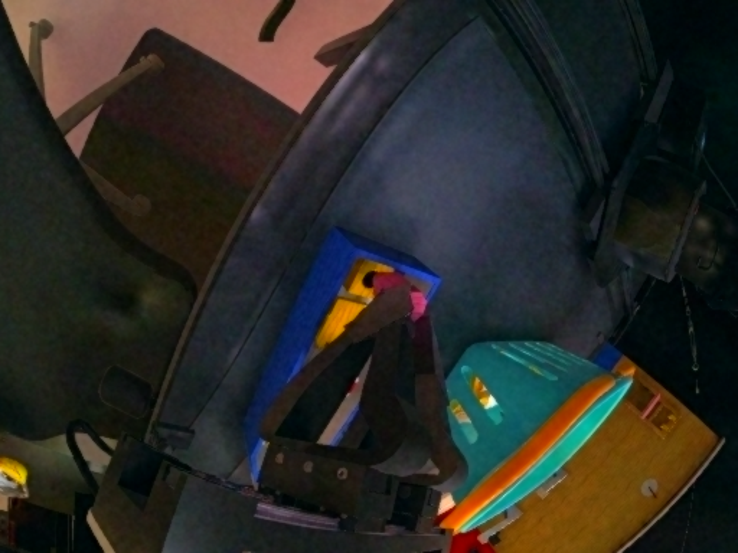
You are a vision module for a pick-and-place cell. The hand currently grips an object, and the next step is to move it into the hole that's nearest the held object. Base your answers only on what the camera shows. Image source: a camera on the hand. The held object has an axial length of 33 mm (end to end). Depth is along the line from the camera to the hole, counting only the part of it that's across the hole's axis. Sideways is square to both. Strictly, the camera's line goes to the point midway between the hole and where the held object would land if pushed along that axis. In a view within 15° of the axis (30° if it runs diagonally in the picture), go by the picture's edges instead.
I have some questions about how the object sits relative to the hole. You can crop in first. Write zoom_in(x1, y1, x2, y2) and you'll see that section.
zoom_in(310, 180, 460, 330)
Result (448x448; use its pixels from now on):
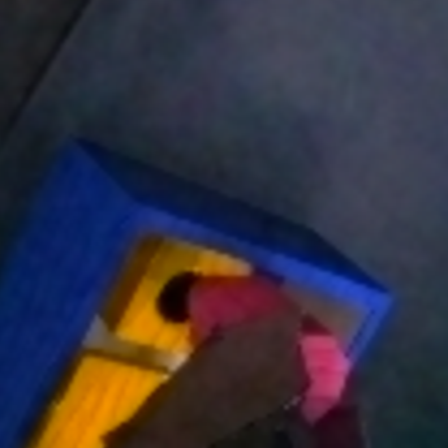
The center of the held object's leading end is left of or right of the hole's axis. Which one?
right
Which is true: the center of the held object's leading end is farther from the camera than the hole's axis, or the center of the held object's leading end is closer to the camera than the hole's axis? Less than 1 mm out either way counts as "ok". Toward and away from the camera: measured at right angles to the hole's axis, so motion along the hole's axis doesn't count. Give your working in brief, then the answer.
Leading end at [207, 293], hole at [185, 300]
Gap along the axis ≈ 8.7 mm
Pushed straight in, it lands at [186, 271]
Its miss has a component of 20.9 px closer to the camera
Scale that way ≈ 4.11 px/mm
Offset = 20.9 / 4.11 = 5.1 mm
Answer: closer
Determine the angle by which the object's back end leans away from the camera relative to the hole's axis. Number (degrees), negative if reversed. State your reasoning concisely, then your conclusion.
Leading end at [207, 293]
10 mm back along its center line: [232, 318]
If it were straight, that would be at [234, 322]
The difference has a component of 3.9 px closer to the camera
At about 4.27 px/mm, that's 3.9 / 4.27 = 0.9 mm
Its back end leans asin(0.9 / 10) = 5° that way, so its leading end points farther from the camera
Answer: -5
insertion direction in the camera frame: [-0.43, -0.48, 0.77]
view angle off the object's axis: 36°
